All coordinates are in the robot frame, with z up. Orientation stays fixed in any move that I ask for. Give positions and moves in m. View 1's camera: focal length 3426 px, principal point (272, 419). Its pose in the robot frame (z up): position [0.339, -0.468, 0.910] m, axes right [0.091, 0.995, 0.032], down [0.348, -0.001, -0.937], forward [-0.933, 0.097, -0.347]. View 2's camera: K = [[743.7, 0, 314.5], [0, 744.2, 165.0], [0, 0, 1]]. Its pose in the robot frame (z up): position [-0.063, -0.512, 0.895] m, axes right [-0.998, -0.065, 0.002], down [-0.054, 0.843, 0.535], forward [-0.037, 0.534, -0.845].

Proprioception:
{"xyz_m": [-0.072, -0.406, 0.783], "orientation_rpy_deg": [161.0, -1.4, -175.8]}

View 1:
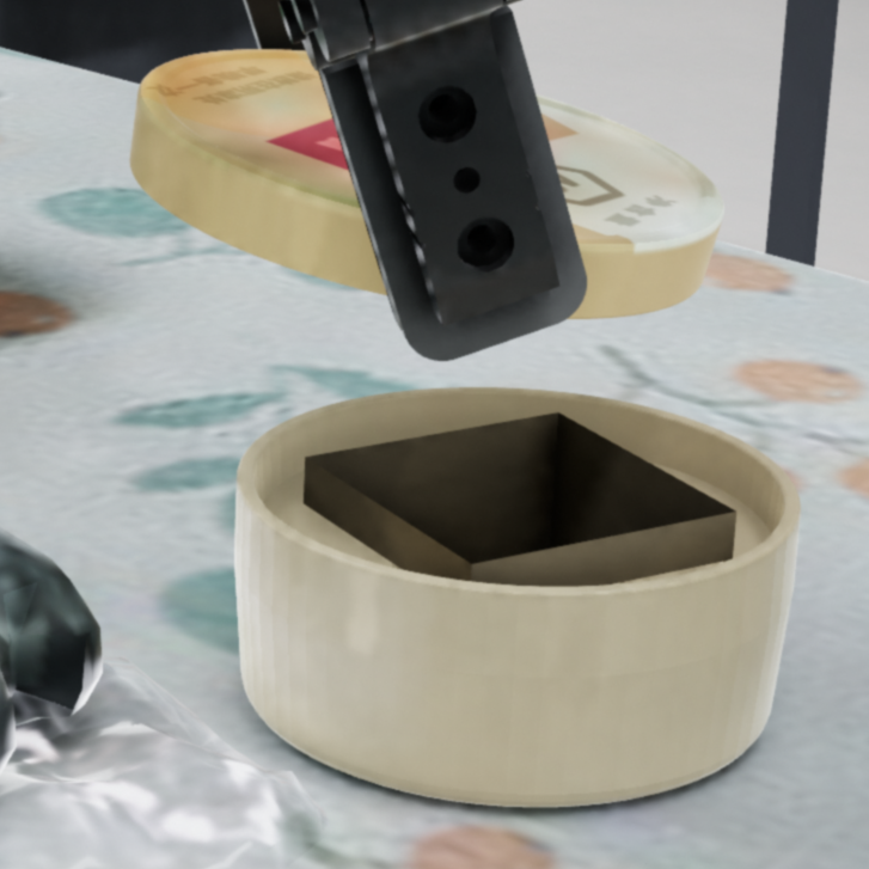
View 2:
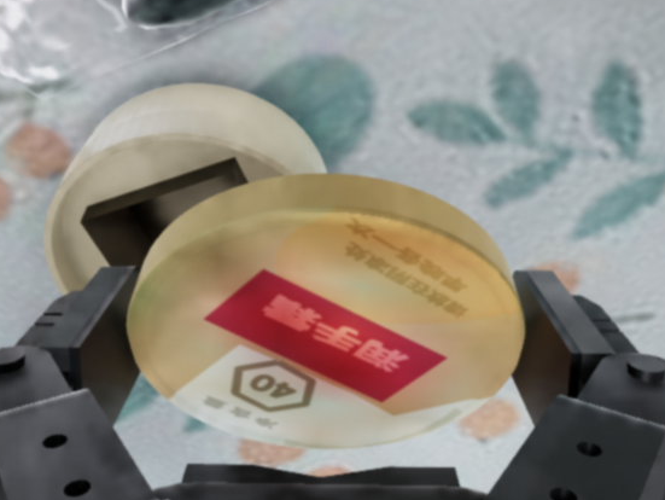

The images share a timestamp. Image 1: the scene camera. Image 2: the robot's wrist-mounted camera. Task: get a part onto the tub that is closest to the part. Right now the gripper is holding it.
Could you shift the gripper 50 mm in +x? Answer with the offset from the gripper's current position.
[0.050, 0.000, 0.000]

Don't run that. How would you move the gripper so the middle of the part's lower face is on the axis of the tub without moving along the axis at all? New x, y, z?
[-0.042, -0.397, 0.783]
